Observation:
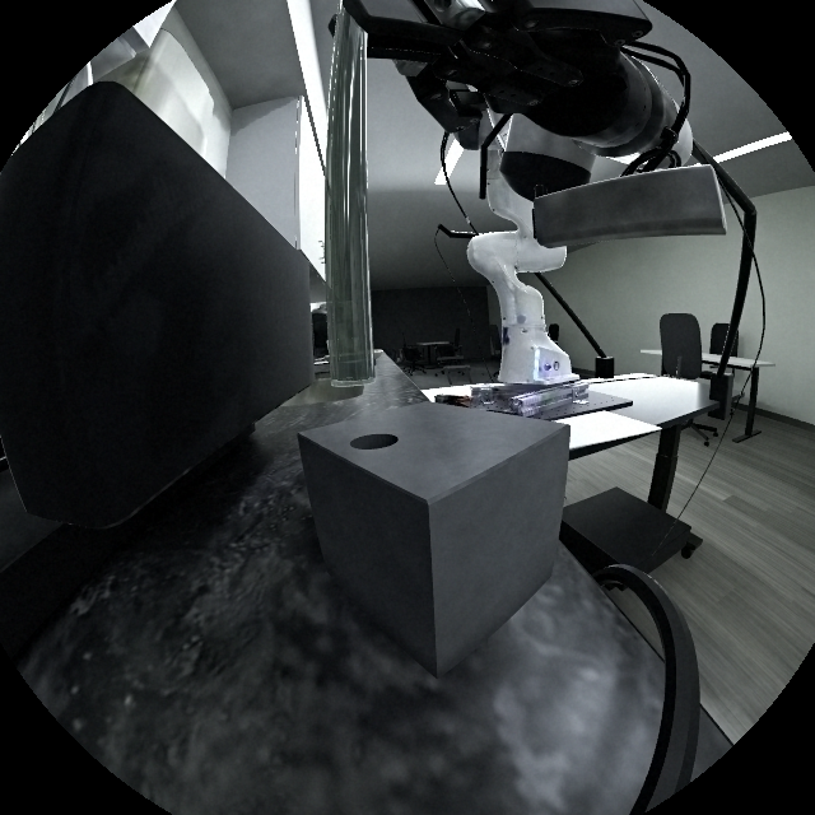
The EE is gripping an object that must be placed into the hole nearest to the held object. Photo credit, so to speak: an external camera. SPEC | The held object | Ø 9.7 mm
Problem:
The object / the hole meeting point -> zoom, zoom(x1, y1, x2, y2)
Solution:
zoom(180, 180, 520, 520)
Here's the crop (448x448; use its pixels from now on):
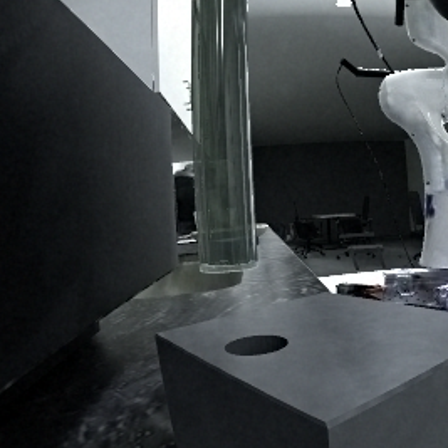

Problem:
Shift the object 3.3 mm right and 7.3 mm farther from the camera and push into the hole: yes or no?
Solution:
Yes. It's already straight, so go ahead.

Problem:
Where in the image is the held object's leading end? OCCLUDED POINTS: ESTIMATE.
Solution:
(229, 268)

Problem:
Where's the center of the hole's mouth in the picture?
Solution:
(256, 344)

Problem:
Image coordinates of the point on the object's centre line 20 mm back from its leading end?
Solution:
(222, 147)

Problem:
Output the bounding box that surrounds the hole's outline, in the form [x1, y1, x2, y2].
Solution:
[224, 335, 288, 355]

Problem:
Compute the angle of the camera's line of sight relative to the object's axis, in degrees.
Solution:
83

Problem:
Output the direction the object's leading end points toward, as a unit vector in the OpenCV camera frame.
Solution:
[0.05, 0.98, 0.20]

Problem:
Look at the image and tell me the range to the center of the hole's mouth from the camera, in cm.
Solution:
8.1 cm

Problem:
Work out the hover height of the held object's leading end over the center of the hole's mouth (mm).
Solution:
15.9

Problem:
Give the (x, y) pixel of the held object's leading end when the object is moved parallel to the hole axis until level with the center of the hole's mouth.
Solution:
(239, 359)

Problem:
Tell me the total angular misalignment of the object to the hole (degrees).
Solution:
2
